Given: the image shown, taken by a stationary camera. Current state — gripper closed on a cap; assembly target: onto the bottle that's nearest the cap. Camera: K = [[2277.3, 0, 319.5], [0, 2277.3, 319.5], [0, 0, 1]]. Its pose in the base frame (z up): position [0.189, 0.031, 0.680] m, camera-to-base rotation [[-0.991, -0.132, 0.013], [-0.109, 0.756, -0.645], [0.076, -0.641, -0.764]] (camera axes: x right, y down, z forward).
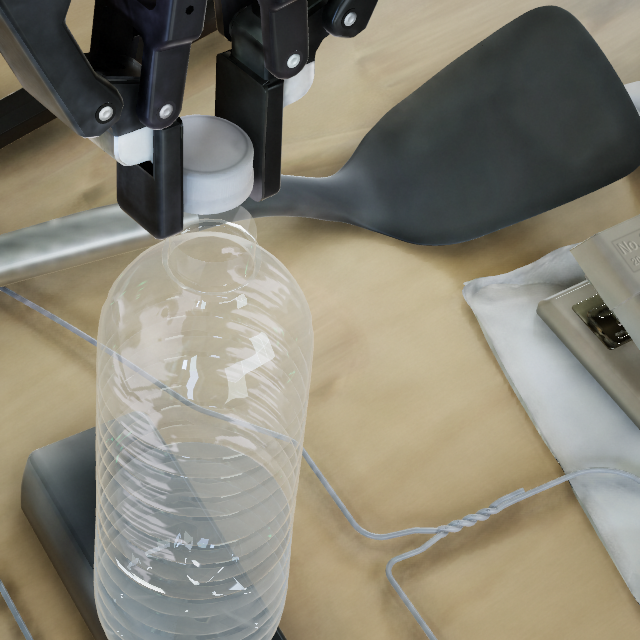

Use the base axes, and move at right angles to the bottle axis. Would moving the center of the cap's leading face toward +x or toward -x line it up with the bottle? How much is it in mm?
-x, 4.3 mm

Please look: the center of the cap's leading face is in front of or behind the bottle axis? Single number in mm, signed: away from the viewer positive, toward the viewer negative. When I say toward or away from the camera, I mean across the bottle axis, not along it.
0.4

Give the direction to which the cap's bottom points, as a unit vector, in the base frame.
[0.01, 0.12, -0.99]

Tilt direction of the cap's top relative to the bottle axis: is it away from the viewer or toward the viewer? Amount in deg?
away, 7 degrees

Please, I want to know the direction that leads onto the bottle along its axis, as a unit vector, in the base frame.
[0.00, 0.00, -1.00]
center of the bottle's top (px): (211,253)
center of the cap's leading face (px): (199,180)
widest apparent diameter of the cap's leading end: 107 px
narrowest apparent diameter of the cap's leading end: 68 px
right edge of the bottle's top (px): (262,256)
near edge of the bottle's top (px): (209,291)
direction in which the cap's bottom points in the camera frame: [-0.10, 0.73, 0.68]
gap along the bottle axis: 28.3 mm
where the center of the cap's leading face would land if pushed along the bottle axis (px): (196,251)
